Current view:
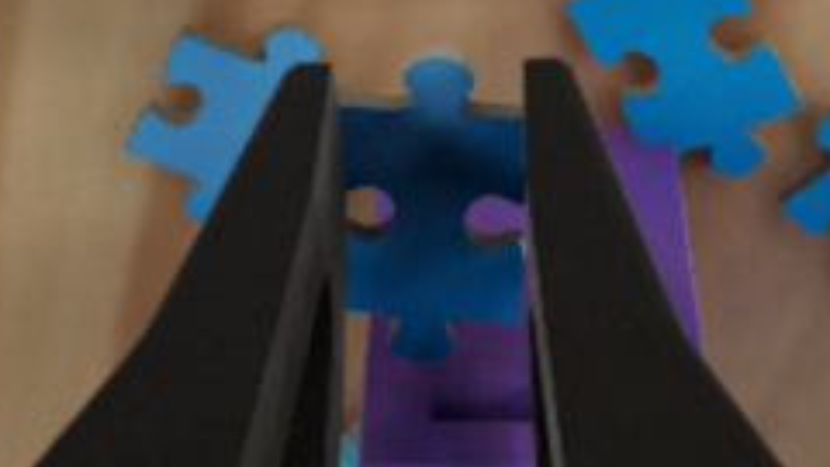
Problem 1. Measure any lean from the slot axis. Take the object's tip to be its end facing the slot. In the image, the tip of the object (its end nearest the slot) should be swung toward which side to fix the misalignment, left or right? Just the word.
right

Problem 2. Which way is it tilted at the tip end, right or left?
left

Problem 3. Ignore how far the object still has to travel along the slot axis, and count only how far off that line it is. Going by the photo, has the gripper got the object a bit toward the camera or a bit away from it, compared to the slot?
A bit away from the camera, 3 mm.

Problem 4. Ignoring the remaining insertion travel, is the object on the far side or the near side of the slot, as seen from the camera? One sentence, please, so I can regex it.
It is on the far side.

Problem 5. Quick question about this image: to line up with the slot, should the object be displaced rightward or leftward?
It should be displaced rightward.

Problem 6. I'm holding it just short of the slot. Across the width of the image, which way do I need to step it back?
To the right.

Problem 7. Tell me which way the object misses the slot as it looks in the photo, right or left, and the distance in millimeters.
Left, 9 millimeters
